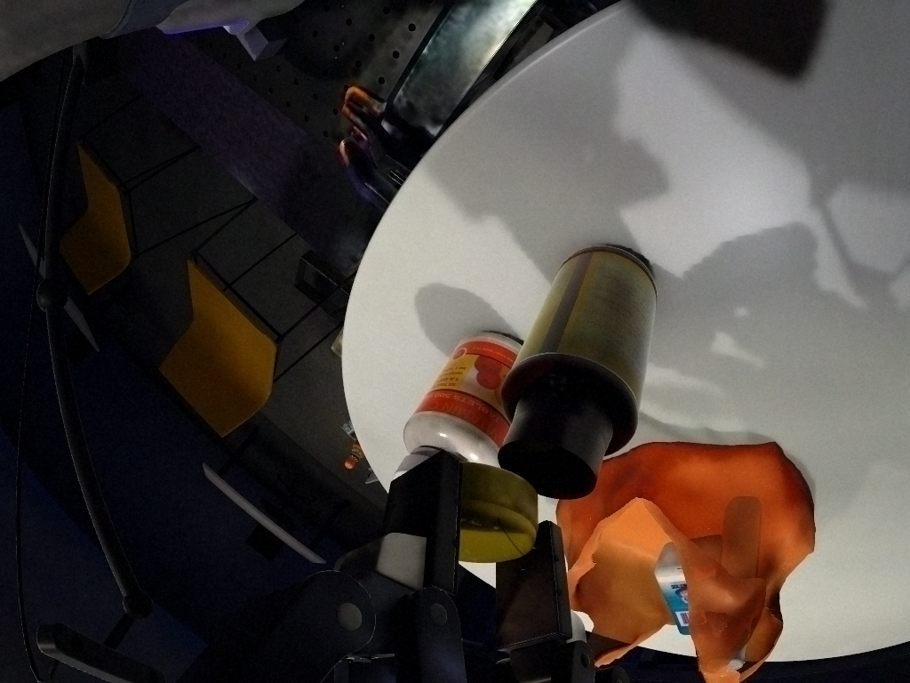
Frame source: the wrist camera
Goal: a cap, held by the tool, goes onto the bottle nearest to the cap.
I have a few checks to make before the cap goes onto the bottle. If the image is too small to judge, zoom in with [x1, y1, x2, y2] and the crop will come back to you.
[350, 340, 650, 640]
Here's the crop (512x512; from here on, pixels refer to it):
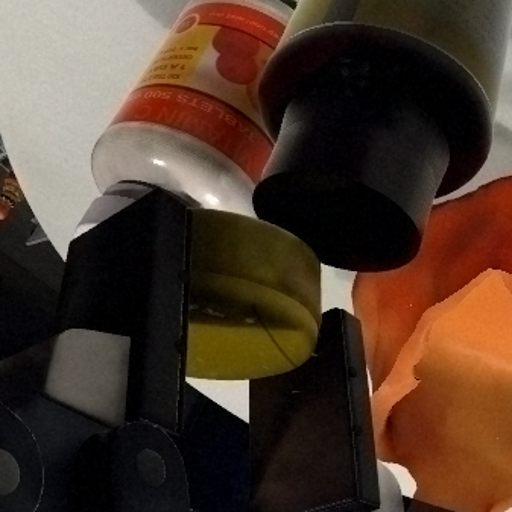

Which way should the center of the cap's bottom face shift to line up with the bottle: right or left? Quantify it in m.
0.0181 m right

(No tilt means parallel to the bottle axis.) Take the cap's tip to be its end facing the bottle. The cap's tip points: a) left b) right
a

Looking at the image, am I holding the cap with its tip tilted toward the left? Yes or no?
Yes

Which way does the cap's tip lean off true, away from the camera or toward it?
Away

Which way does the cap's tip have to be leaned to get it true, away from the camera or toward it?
Toward
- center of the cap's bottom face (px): [207, 266]
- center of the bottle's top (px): [334, 225]
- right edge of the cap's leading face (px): [317, 283]
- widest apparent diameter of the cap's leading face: 228 px
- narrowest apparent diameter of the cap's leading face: 102 px
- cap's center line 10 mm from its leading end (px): [199, 317]
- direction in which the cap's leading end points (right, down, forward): [0.15, -0.67, 0.73]
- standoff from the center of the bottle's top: 0.0169 m
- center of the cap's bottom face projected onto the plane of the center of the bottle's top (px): [243, 192]
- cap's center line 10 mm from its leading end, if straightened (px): [183, 314]
